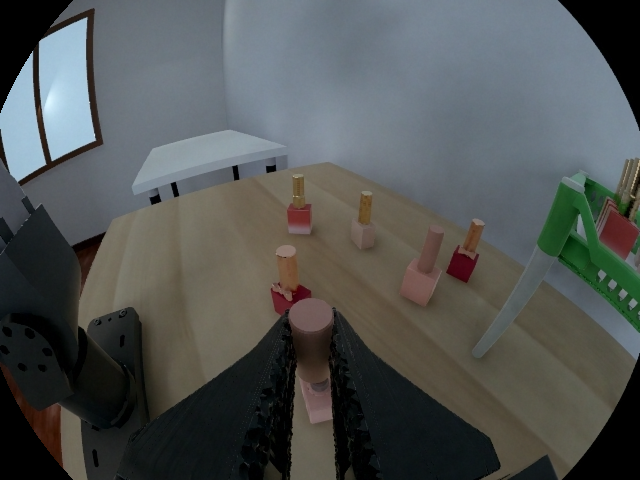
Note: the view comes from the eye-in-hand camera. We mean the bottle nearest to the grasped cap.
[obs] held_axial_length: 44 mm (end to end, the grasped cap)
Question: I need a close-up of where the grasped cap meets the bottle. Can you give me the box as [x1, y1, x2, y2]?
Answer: [250, 300, 370, 420]
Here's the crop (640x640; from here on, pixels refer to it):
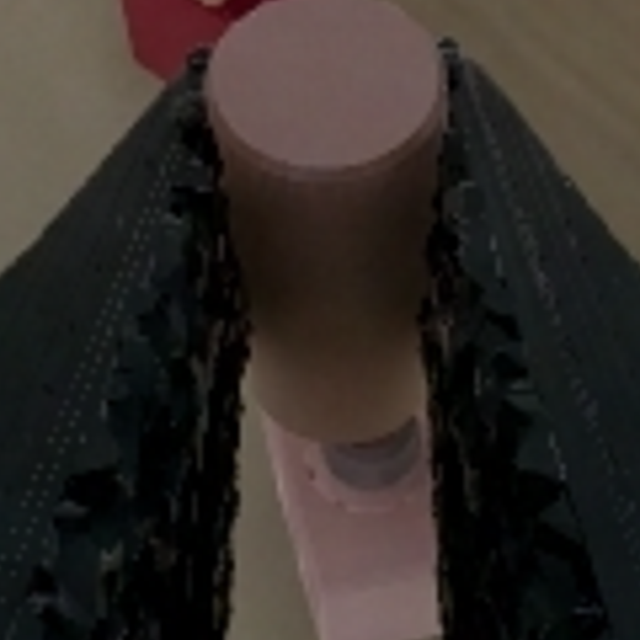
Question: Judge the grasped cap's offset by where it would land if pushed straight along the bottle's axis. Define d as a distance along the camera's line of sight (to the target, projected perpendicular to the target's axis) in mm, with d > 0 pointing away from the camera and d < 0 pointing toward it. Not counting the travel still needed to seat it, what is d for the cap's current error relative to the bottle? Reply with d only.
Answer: -4.3
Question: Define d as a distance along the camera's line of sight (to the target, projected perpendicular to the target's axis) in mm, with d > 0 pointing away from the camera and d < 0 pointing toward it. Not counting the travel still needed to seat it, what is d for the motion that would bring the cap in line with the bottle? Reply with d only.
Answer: 4.3
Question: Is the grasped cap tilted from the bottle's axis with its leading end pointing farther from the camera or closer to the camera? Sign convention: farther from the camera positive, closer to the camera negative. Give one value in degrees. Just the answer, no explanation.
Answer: 1
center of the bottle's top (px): (369, 422)
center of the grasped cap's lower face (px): (340, 357)
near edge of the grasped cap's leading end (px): (343, 444)
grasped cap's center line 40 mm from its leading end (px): (327, 110)
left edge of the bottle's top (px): (322, 423)
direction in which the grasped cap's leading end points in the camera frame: [0.00, 0.82, 0.58]
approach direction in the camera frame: [0.01, 0.83, 0.56]
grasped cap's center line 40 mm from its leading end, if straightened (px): (324, 100)
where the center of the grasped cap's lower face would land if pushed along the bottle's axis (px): (347, 457)
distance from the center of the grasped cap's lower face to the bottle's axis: 5.0 mm
